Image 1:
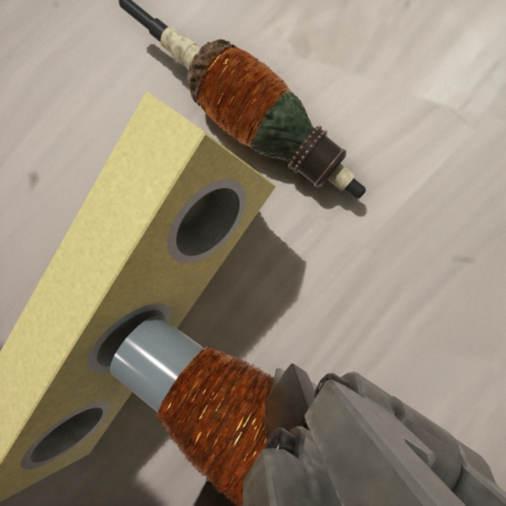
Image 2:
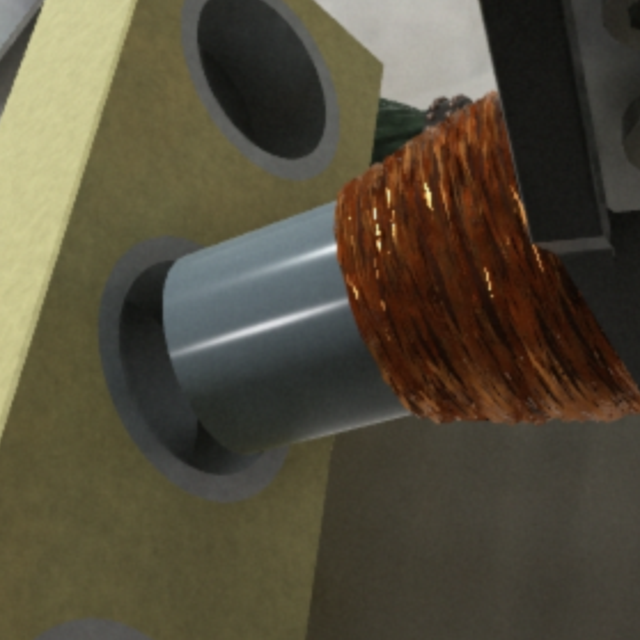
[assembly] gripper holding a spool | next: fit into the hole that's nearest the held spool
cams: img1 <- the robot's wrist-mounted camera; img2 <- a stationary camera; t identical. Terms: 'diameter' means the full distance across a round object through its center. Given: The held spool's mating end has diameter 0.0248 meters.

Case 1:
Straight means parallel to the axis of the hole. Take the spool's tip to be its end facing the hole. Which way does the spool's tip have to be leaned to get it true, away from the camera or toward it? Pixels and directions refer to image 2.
Away
